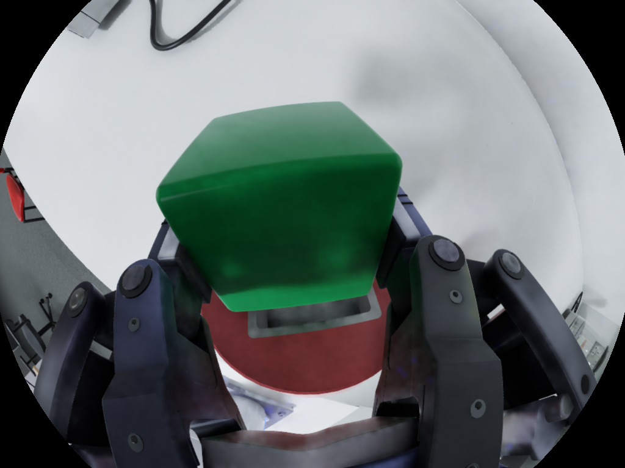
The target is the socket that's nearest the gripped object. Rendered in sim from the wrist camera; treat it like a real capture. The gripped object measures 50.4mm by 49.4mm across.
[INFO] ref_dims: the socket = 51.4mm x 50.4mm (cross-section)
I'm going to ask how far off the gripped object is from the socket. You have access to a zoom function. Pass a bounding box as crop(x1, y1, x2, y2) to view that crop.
crop(160, 108, 520, 468)
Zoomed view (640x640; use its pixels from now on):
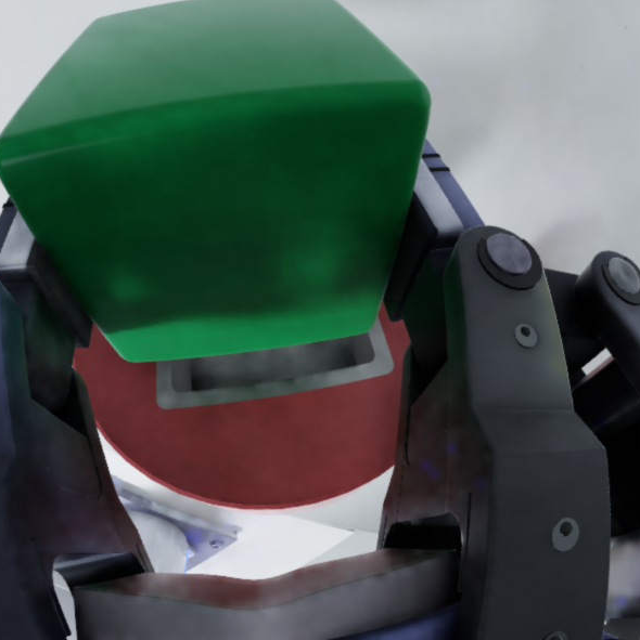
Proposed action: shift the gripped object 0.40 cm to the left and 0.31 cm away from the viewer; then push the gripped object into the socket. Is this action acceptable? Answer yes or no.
No. That move goes the wrong way. Shift the gripped object 0.40 cm to the right and 0.31 cm away from the viewer. Then slide it straight in.
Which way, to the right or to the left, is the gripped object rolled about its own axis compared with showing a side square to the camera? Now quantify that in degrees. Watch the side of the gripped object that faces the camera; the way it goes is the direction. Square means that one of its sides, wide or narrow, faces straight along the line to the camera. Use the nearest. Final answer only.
4° left
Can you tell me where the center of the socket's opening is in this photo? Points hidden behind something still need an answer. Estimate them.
(261, 293)
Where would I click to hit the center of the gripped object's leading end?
(238, 254)
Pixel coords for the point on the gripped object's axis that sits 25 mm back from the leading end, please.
(223, 165)
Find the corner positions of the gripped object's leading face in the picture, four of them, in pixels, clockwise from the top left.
(144, 196), (321, 173), (375, 335), (124, 366)
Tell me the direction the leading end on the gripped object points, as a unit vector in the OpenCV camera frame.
[0.05, 0.70, 0.71]
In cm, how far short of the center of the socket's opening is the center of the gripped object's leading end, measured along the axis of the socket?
2.13 cm
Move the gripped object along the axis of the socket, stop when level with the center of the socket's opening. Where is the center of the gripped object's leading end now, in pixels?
(248, 305)
